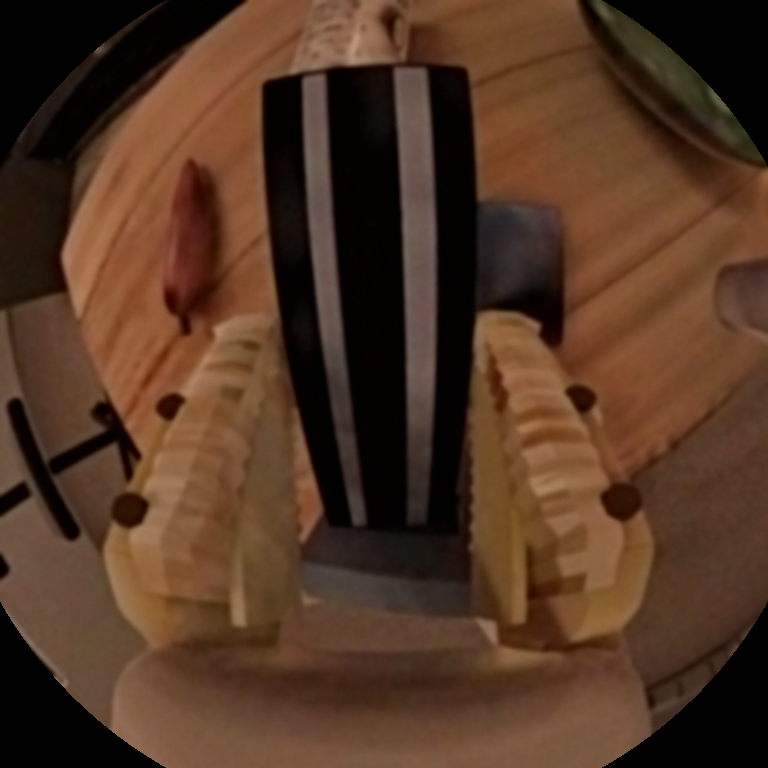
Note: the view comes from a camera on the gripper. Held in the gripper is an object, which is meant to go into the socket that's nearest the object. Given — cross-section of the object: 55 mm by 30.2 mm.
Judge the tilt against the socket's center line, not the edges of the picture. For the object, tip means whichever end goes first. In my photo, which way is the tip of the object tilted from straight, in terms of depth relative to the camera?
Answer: Away from the camera
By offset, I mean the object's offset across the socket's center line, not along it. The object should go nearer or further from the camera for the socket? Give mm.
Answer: Nearer, 2 mm.
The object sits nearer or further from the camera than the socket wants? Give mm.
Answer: Further, 2 mm.
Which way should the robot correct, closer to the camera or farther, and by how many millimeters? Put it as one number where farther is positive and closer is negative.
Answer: -2 mm
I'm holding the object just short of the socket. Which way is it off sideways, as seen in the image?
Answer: Left.
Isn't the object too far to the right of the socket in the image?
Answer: No
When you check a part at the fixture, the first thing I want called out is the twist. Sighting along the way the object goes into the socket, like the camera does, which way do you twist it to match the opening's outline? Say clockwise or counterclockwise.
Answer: clockwise
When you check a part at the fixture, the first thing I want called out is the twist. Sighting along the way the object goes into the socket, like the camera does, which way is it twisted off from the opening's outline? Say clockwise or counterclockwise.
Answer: counterclockwise
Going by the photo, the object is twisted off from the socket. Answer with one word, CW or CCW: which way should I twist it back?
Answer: CW
